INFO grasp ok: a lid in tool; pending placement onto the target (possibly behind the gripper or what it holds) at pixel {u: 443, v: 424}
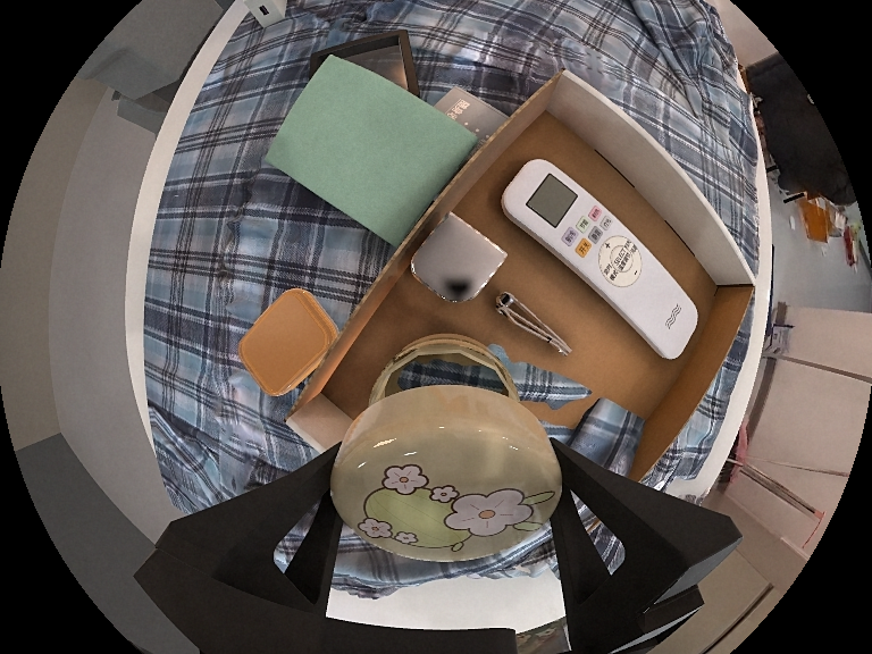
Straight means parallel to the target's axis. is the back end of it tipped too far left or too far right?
right
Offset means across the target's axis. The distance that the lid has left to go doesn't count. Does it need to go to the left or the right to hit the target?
left
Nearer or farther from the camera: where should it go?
nearer
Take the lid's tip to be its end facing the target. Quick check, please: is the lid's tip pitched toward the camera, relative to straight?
Yes
